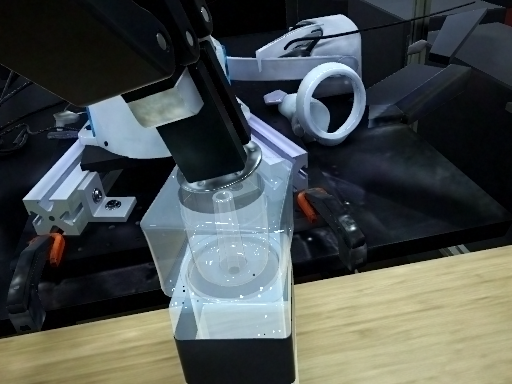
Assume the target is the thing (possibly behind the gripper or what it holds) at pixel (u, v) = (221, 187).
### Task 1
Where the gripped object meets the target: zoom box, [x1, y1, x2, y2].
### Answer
[50, 50, 340, 340]
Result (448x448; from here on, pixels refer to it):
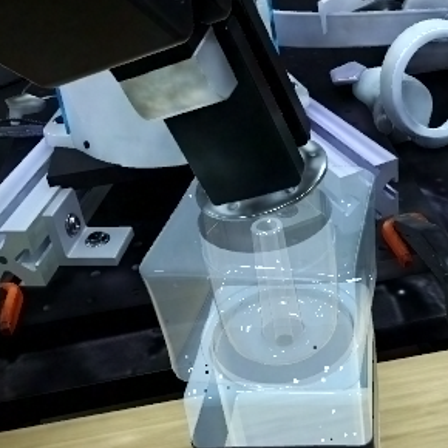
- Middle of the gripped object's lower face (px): (261, 177)
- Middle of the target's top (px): (264, 212)
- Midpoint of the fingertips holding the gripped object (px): (261, 166)
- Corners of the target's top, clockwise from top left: (200, 163), (374, 164), (350, 277), (132, 270)
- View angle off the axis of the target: 58 deg
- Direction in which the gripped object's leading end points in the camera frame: [0.25, 0.77, 0.59]
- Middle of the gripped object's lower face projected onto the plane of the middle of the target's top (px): (265, 203)
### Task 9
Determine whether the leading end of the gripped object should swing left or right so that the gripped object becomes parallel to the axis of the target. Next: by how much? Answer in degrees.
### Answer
10 deg left
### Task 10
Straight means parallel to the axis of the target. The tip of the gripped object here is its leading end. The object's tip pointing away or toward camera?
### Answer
away
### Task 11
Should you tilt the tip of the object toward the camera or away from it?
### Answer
toward
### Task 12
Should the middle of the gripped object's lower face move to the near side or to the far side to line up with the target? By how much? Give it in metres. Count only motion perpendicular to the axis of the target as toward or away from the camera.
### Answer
0.0041 m to the near side
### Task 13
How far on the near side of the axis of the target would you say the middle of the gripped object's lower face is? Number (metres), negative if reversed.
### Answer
-0.0041
